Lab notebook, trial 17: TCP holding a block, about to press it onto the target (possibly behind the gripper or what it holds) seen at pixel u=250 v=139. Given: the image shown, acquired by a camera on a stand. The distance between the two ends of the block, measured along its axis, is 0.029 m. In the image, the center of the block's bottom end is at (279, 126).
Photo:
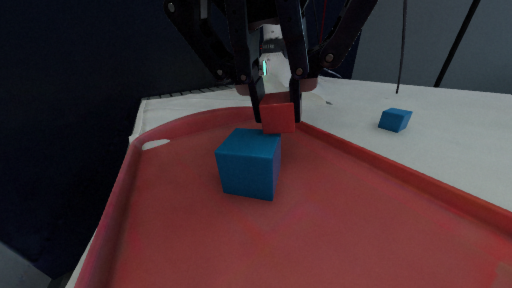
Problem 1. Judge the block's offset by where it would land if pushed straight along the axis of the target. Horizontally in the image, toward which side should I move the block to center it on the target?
The left.
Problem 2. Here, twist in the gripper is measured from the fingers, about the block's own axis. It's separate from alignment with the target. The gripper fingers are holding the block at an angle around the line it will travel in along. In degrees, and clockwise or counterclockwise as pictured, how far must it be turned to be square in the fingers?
8 degrees, clockwise
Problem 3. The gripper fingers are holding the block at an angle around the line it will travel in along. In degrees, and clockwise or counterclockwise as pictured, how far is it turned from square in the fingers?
8 degrees, counterclockwise
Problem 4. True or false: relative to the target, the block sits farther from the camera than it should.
True
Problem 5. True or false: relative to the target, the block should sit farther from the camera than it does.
False
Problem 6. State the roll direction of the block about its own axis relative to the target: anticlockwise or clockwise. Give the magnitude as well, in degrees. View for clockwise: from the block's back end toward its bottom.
5° anticlockwise
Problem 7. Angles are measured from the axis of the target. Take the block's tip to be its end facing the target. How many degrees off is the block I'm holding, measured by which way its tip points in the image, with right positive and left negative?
6°
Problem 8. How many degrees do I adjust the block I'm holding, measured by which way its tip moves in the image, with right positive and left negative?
-6°
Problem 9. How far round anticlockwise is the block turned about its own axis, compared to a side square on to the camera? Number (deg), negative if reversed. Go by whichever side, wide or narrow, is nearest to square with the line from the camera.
-5
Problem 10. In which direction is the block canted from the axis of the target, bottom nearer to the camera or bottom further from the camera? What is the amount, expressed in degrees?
7° further
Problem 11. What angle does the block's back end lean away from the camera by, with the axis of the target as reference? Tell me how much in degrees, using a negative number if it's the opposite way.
-7
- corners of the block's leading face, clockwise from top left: (266, 119), (294, 117), (295, 133), (263, 134)
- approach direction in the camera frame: [0.06, 0.87, 0.49]
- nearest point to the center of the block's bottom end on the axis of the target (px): (250, 134)
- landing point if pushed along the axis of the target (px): (279, 130)
